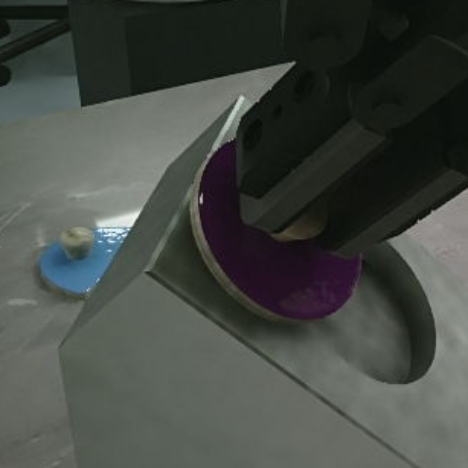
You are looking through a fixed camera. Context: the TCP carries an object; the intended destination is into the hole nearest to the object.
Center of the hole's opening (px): (368, 296)
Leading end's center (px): (275, 230)
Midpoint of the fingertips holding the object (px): (312, 187)
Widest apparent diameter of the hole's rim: 191 px
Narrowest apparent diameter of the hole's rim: 111 px
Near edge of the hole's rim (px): (323, 338)
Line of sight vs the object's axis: 45 degrees
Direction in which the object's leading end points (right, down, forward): [-0.68, 0.43, 0.59]
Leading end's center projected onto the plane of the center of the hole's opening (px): (265, 239)
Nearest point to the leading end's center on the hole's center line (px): (379, 288)
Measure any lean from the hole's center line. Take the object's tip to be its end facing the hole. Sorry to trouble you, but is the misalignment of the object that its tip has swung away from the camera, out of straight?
Yes
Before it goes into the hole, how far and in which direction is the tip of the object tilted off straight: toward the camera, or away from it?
8° away from the camera
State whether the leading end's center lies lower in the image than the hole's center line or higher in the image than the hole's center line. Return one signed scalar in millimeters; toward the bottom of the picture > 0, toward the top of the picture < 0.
-24
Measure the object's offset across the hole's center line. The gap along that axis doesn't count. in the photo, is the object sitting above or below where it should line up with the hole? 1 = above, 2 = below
1
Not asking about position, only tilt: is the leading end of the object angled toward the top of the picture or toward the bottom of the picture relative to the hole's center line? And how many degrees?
5 degrees up
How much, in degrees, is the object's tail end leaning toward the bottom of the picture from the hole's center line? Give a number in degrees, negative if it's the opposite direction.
5
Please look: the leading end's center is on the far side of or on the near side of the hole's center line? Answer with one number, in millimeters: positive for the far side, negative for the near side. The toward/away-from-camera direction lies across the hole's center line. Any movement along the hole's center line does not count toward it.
-17
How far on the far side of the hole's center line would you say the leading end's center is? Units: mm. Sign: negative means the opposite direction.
-17
